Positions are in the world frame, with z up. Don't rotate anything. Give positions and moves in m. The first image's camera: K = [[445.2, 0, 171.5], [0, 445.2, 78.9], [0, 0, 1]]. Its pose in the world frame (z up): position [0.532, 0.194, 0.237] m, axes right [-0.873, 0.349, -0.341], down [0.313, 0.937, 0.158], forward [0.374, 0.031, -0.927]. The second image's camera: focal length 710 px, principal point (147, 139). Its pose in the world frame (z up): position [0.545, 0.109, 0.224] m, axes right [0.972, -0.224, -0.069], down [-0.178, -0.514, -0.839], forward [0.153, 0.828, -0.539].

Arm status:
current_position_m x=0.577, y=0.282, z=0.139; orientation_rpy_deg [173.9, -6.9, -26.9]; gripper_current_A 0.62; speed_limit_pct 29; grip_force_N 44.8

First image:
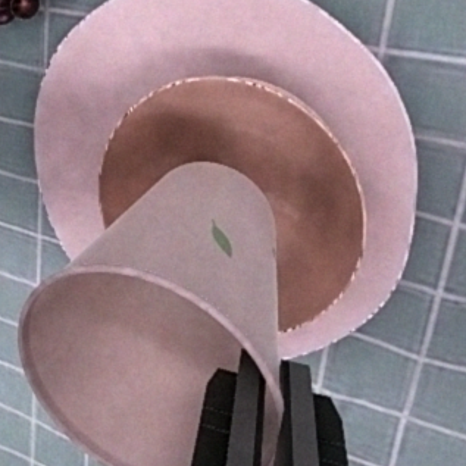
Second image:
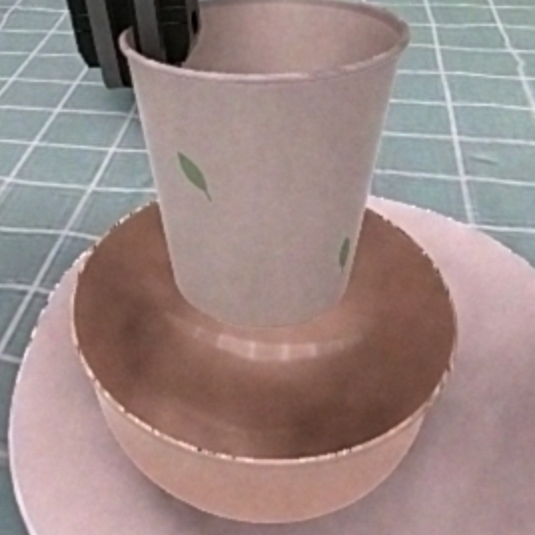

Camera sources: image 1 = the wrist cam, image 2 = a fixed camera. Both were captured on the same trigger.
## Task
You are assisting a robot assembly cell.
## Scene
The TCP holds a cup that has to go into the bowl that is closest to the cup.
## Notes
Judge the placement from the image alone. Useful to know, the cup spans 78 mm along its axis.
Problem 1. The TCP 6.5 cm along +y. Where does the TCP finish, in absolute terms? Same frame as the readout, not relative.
x=0.577, y=0.347, z=0.139
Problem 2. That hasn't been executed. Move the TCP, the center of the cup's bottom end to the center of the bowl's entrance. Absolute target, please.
x=0.576, y=0.283, z=0.132
